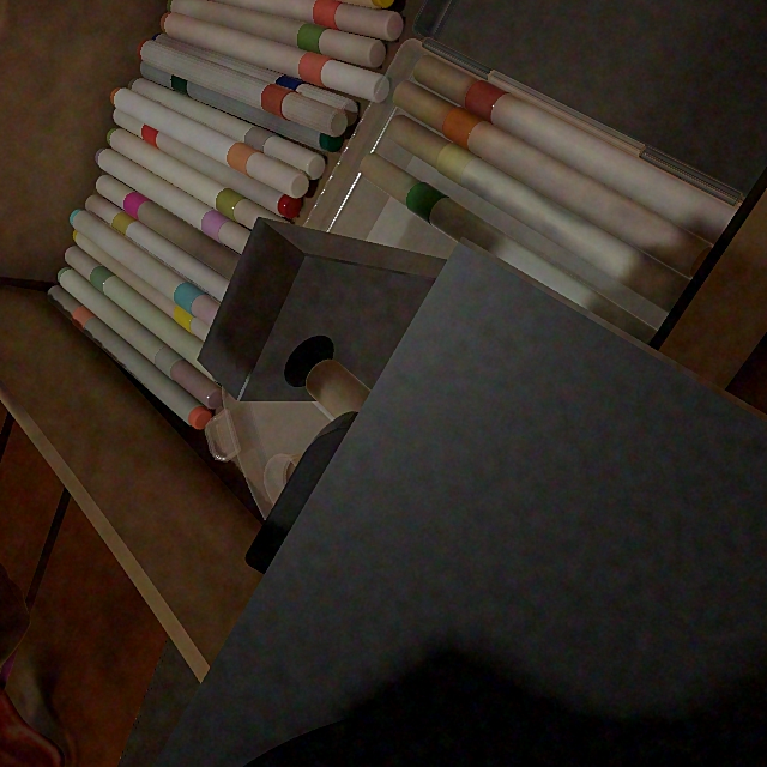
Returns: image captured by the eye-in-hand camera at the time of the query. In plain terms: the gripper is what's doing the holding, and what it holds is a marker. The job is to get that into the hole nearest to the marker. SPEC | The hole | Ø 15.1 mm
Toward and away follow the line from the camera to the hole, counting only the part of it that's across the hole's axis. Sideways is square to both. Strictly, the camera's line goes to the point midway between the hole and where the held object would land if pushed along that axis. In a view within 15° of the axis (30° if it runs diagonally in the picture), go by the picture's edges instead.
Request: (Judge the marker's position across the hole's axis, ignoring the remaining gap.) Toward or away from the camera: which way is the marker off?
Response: Toward the camera
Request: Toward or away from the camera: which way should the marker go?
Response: Away from the camera
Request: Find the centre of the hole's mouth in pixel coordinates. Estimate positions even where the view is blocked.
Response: [309, 361]
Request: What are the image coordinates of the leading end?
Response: [321, 375]
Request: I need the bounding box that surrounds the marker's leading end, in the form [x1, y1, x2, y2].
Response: [303, 357, 338, 393]
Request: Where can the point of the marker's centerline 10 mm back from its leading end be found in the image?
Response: [347, 399]
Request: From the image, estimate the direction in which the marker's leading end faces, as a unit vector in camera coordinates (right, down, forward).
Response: [-0.63, -0.54, 0.56]
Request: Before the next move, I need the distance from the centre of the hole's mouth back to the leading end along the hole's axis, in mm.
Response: 12.5 mm
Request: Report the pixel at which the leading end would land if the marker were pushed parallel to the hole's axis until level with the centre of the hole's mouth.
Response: [289, 346]
